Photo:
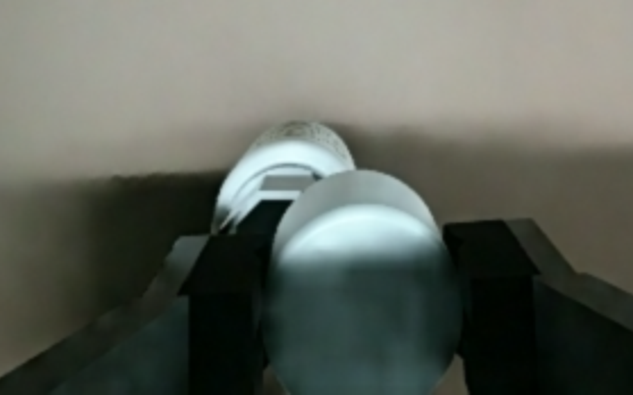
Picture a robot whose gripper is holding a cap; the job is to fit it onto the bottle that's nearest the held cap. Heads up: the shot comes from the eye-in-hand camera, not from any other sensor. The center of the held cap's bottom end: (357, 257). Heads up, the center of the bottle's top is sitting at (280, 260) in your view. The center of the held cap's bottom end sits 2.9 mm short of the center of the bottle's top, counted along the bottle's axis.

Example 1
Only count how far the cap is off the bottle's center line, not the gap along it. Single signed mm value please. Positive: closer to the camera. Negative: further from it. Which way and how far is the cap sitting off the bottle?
1.6
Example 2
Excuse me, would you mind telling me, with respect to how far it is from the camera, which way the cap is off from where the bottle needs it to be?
Too near the camera
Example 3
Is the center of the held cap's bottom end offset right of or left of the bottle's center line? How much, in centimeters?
1.34 cm right
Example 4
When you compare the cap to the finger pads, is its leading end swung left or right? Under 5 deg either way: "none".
none
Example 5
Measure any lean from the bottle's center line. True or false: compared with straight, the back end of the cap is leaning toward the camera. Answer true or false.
false
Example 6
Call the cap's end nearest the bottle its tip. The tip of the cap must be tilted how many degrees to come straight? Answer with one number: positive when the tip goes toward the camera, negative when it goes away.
-9°
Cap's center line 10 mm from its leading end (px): (361, 296)
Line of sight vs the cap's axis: 30 deg
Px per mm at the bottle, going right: 5.7
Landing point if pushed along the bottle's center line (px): (356, 250)
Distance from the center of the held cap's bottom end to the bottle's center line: 1.35 cm
